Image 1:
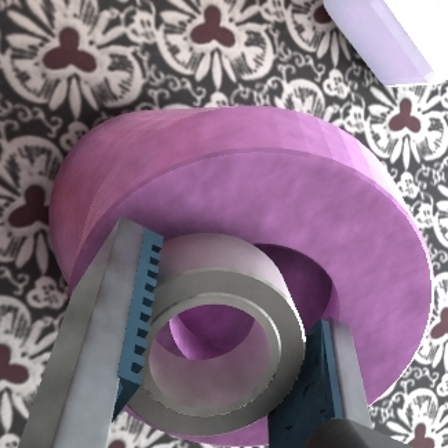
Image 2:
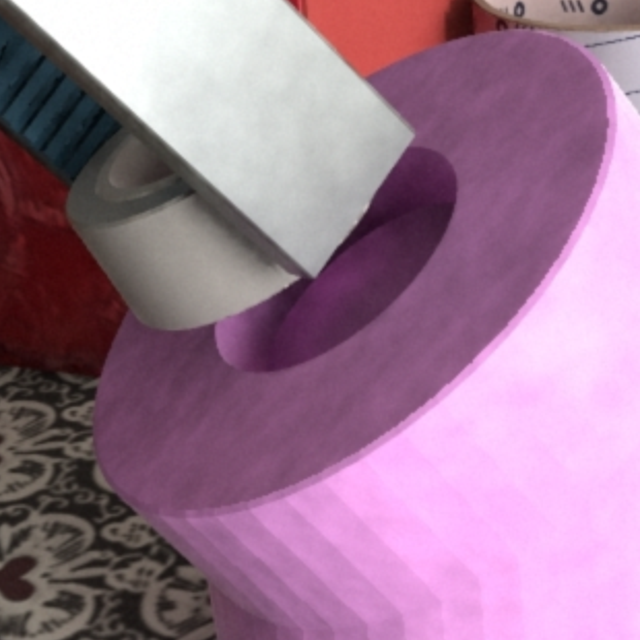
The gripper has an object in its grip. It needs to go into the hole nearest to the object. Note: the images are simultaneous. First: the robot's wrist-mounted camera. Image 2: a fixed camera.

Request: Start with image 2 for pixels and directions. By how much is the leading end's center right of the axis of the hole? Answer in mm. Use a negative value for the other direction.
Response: -6.2

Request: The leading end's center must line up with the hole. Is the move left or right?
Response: Right

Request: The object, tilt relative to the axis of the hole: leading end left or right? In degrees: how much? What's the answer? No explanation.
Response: Left, 9°

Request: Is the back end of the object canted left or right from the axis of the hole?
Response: Right

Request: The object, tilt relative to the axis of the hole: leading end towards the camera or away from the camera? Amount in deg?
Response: Towards, 3°

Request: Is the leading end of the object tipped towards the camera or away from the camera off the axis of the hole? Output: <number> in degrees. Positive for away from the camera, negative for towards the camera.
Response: -3

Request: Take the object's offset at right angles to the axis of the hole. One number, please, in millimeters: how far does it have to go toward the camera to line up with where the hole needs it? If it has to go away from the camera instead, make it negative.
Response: +11.5 mm
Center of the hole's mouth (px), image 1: [255, 316]
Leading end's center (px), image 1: [202, 313]
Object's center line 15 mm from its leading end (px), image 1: [208, 348]
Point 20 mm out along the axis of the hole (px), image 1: [261, 373]
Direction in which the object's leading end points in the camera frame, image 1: [-0.18, -0.36, 0.92]
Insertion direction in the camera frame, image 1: [-0.10, -0.48, 0.87]
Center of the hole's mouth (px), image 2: [332, 256]
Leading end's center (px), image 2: [254, 239]
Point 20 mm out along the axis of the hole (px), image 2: [240, 155]
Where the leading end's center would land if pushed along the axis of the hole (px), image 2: [273, 258]
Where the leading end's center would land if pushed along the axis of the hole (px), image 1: [202, 302]
